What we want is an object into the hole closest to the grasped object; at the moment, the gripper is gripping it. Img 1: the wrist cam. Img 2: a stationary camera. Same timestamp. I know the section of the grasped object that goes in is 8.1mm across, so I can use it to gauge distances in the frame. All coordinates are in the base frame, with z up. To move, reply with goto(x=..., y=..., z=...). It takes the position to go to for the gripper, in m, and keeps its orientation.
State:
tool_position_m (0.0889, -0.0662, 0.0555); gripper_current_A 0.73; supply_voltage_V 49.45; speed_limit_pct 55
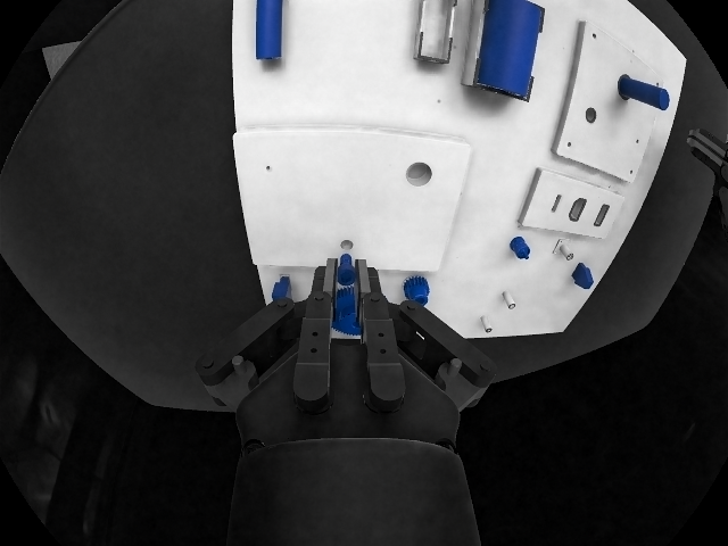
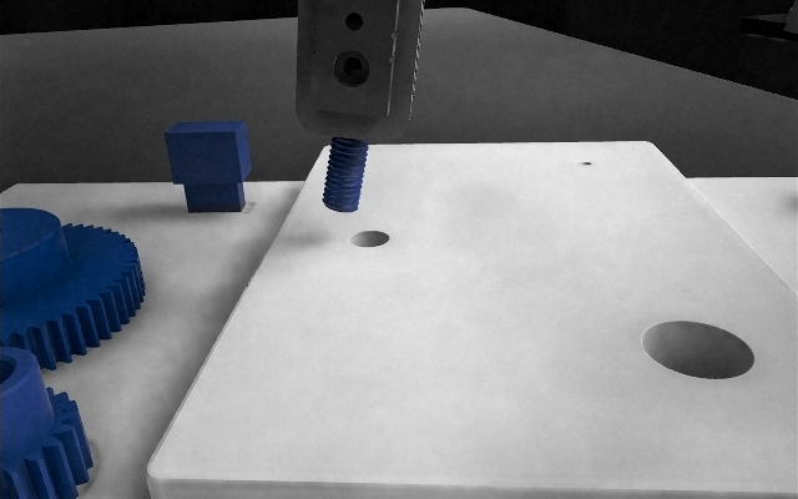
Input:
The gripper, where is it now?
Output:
(0.0889, -0.0662, 0.0555)

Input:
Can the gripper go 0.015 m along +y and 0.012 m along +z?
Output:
goto(x=0.0889, y=-0.0512, z=0.0675)

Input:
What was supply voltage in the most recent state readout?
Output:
49.45 V

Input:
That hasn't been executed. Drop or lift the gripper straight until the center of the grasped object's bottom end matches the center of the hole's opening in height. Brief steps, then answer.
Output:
Now at (0.0889, -0.0662, 0.0555)
Move by (0.0000, 0.0000, -0.0082)
x: 0.0889 + 0.0000 = 0.0889
y: -0.0662 + 0.0000 = -0.0662
z: 0.0555 - 0.0082 = 0.0473
Final answer: goto(x=0.0889, y=-0.0662, z=0.0473)
